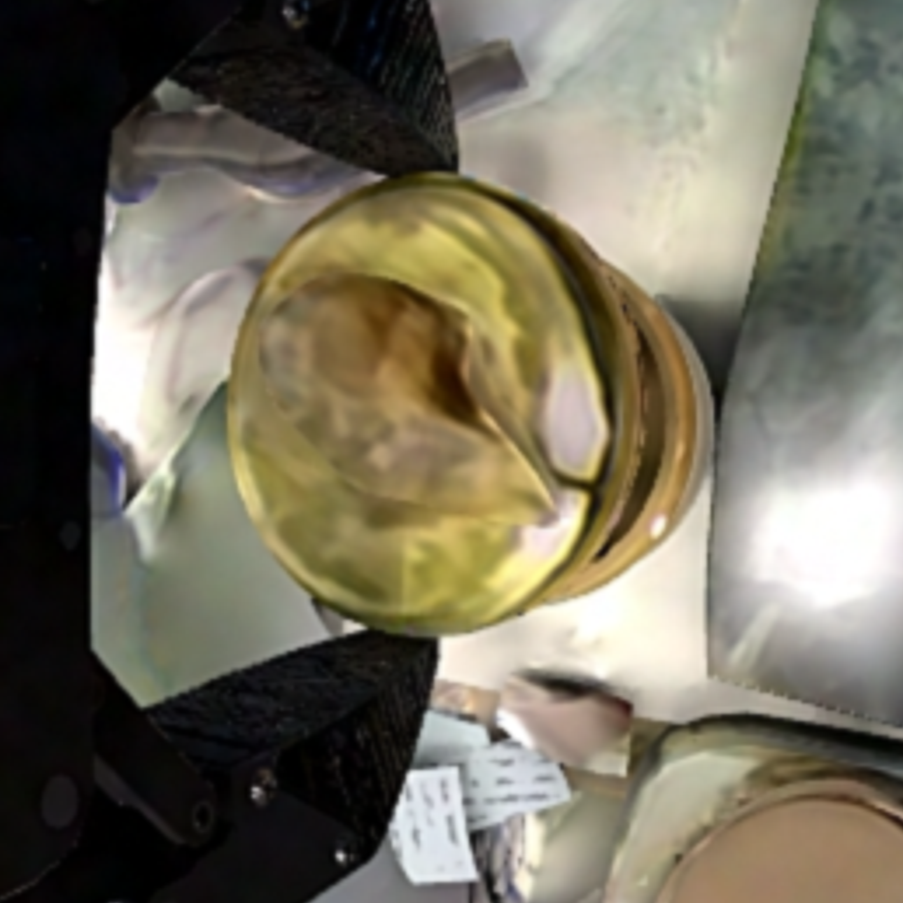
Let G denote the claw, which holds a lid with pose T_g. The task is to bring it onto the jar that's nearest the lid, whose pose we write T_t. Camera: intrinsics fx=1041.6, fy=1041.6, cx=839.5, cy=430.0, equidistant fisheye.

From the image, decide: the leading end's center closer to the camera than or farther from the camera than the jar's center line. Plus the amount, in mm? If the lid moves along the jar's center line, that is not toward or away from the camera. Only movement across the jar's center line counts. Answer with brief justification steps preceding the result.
Leading end at [430, 405], jar at [494, 421]
Gap along the axis ≈ 30.5 mm
Pushed straight on, it lands at [476, 408]
Its miss has a component of 18.6 px farther from the camera
Scale that way ≈ 4.44 px/mm
Offset = 18.6 / 4.44 = 4.2 mm
Answer: farther, 4.2 mm
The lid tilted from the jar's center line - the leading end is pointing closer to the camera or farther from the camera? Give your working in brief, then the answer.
Leading end at [430, 405]
30 mm back along its center line: [345, 400]
If it were straight, that would be at [371, 401]
The difference has a component of 26.4 px farther from the camera
At about 5.64 px/mm, that's 26.4 / 5.64 = 4.7 mm
Its tail end leans asin(4.7 / 30) = 9° that way, so its leading end points closer to the camera
Answer: closer
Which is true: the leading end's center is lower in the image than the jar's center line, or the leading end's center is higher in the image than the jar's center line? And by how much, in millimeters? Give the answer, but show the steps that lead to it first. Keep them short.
Leading end at [430, 405], jar at [494, 421]
Gap along the axis ≈ 30.5 mm
Pushed straight on, it lands at [476, 408]
Its miss has a component of 13.0 px up in the image
Scale that way ≈ 4.7 px/mm
Offset = 13.0 / 4.7 = 2.8 mm
Answer: higher, 2.8 mm
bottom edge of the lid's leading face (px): [427, 631]
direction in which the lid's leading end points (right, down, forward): [0.09, 0.00, 1.00]
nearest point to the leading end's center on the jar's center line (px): [451, 421]
